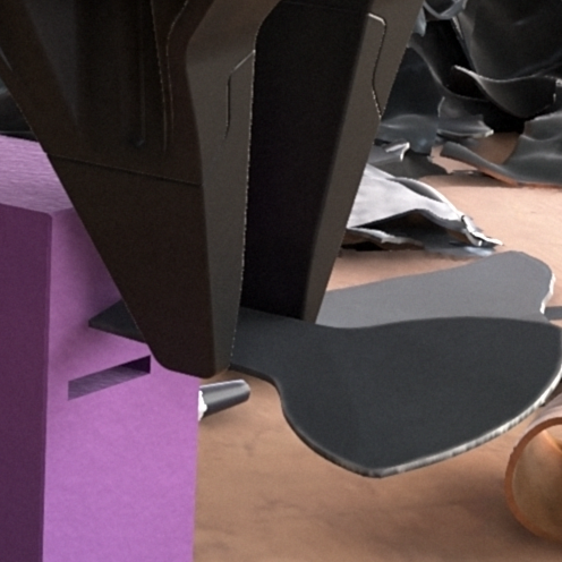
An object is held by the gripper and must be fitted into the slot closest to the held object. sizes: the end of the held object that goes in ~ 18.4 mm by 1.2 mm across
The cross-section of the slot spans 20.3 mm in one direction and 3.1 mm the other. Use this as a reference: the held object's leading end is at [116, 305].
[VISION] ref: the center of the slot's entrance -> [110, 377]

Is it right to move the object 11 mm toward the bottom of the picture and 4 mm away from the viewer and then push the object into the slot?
Not yet. Roll the object 13° clockwise, as seen from its back end. Then make that move, and push it straight in.

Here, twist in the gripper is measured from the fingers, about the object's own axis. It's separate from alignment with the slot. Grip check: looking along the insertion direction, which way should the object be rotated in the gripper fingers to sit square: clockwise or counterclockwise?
Clockwise
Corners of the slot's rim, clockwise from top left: [68, 381], [151, 354], [150, 373], [67, 401]
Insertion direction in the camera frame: [-0.83, -0.17, 0.53]
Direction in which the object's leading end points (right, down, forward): [-0.81, -0.19, 0.56]

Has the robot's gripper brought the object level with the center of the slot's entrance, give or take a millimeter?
Yes
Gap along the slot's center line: 1 mm
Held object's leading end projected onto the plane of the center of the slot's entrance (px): [113, 304]
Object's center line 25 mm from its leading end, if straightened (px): [250, 336]
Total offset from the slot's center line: 11 mm
